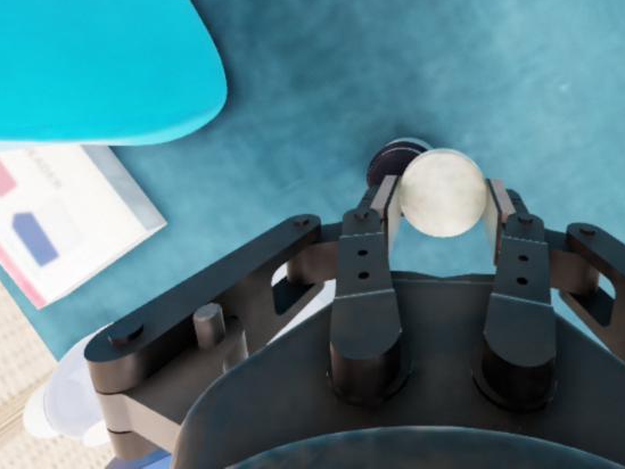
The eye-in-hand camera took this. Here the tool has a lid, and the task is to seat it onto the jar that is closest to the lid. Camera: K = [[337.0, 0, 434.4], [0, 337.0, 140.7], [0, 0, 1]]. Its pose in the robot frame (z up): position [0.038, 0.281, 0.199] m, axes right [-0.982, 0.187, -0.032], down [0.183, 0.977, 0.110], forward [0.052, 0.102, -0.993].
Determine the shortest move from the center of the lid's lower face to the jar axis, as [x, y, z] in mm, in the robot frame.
[20.0, -4.7, 0.0]
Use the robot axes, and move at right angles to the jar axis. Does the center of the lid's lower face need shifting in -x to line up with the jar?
No
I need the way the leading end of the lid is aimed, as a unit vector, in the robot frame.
[-0.01, -0.08, -1.00]
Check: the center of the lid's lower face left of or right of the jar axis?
Right
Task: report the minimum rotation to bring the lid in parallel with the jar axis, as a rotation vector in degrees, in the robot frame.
[4, -1, 0]
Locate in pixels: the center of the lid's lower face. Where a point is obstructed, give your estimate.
(442, 188)
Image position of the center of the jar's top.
(401, 184)
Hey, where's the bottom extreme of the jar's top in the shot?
(401, 217)
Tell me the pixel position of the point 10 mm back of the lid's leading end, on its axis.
(442, 196)
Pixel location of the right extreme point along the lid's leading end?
(484, 189)
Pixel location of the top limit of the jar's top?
(401, 149)
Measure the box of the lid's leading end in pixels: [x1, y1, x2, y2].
[401, 148, 484, 227]
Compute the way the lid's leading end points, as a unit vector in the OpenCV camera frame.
[0.03, -0.19, 0.98]
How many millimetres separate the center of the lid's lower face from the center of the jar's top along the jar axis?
5.4 mm
